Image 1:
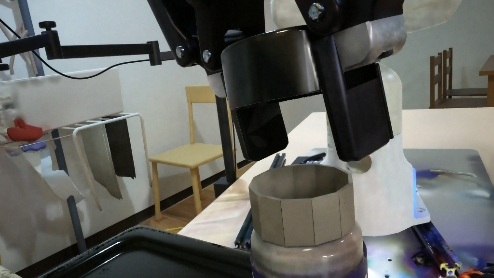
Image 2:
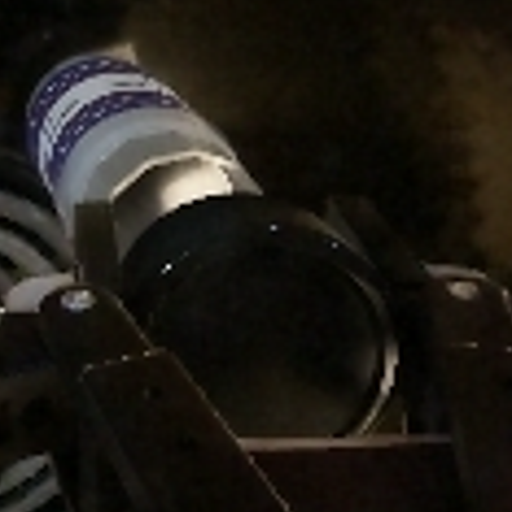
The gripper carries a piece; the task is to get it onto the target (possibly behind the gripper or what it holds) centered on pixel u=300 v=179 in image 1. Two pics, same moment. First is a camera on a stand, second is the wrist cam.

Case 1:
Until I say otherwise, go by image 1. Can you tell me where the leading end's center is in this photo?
(290, 101)
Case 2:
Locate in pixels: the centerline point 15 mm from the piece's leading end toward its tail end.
(284, 58)
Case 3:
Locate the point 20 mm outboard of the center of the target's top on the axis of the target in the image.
(295, 128)
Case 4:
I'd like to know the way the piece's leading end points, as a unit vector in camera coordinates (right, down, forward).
[0.15, 0.99, 0.08]
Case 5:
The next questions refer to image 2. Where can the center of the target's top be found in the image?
(184, 238)
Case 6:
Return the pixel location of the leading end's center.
(233, 309)
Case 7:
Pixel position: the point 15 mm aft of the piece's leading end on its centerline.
(252, 345)
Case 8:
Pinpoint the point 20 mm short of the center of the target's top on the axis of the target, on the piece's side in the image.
(213, 276)
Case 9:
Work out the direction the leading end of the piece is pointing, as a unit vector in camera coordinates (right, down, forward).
[-0.04, -0.21, 0.98]
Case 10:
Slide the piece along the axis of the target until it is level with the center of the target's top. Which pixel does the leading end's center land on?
(185, 246)
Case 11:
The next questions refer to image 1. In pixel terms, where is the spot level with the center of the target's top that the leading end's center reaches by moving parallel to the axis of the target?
(297, 181)
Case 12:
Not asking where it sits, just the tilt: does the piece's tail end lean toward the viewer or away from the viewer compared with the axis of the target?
Away
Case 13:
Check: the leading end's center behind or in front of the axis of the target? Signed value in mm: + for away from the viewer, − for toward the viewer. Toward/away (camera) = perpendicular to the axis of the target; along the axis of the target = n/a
-1.6
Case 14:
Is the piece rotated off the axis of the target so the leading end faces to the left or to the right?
Right
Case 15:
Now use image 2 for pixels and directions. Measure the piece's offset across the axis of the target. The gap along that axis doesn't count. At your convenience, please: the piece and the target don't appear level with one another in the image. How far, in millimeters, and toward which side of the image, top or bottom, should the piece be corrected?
Toward the top, 1.9 mm
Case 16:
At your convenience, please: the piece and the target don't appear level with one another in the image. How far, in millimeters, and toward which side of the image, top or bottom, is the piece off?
Toward the bottom, 1.9 mm
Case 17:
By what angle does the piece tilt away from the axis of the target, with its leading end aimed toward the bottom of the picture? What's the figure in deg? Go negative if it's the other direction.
3.8
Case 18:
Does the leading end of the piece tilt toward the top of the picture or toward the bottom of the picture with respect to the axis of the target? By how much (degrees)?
3.8° down
